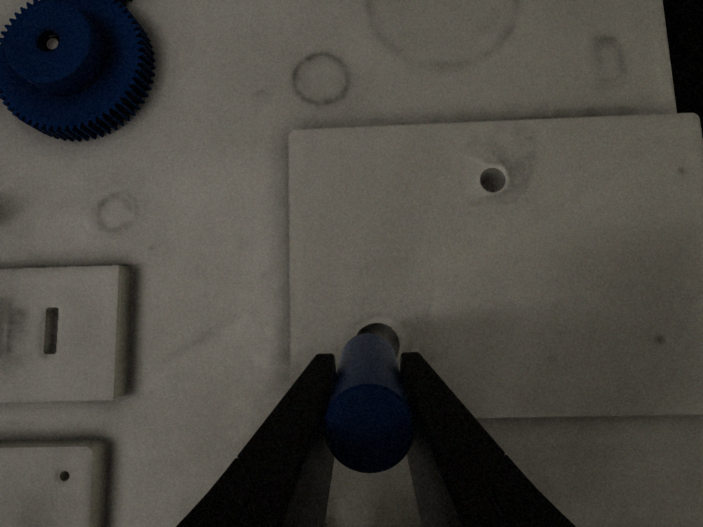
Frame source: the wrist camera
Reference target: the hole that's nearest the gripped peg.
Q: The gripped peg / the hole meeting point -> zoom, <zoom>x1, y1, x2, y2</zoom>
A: <zoom>290, 310, 440, 460</zoom>
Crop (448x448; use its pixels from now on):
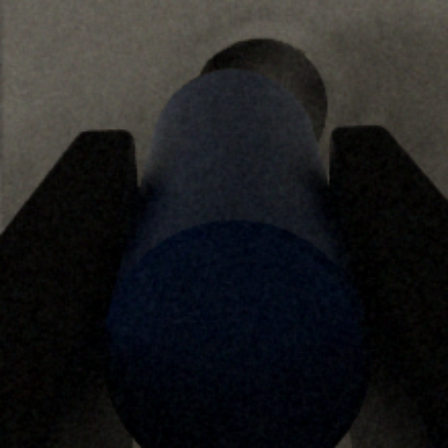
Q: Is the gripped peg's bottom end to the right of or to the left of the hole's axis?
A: left
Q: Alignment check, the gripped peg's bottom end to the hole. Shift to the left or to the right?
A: right
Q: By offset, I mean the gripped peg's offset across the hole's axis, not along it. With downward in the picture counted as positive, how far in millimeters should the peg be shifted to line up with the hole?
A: -1.6 mm
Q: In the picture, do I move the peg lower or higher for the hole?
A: Move it higher in the picture.
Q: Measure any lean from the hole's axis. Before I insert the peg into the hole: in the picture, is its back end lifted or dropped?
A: Dropped
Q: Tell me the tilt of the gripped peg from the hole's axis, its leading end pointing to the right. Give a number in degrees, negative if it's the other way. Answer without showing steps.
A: 0
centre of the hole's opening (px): (261, 113)
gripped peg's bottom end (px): (233, 149)
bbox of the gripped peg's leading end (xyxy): [152, 67, 316, 230]
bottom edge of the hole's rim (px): (262, 189)
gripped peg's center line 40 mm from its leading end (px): (235, 300)
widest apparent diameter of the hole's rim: 151 px
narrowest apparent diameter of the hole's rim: 146 px
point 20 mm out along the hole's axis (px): (266, 127)
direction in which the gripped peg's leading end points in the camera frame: [0.04, -0.02, 1.00]
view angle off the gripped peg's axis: 14°
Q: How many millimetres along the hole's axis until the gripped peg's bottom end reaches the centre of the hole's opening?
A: Can't tell exactly when looking along the axis: probably 22 to 38 mm. A look from the side would help.
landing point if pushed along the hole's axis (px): (234, 127)
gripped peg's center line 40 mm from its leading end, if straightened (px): (233, 209)
